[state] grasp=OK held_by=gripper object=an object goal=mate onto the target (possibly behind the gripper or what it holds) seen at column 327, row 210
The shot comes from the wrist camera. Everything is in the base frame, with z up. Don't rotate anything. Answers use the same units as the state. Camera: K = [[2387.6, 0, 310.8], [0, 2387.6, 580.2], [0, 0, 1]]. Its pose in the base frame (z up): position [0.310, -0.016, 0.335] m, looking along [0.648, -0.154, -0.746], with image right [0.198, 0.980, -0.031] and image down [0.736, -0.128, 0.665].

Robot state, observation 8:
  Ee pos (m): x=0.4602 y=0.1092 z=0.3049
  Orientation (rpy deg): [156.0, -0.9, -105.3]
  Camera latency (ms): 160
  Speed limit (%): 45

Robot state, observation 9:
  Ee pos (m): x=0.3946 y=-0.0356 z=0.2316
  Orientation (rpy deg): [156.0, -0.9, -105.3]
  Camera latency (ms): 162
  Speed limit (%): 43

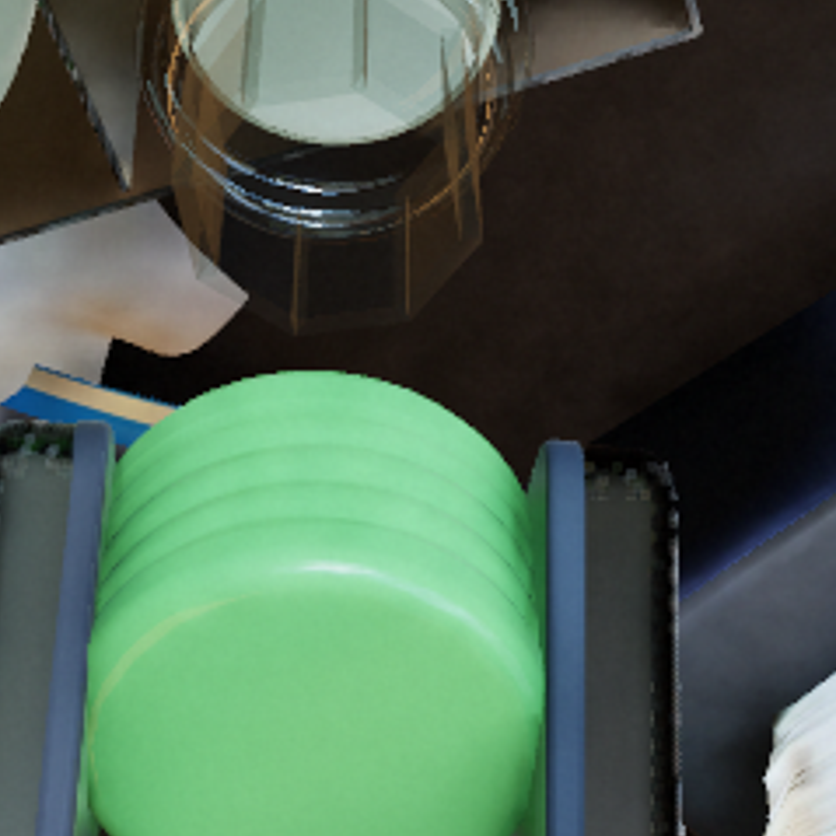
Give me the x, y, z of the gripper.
x=0.3946 y=-0.0356 z=0.2316

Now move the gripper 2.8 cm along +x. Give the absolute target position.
x=0.4226 y=-0.0356 z=0.2316

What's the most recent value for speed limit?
43%

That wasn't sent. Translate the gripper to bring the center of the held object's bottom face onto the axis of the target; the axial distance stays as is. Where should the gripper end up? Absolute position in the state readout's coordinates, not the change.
x=0.3902 y=-0.0346 z=0.2316
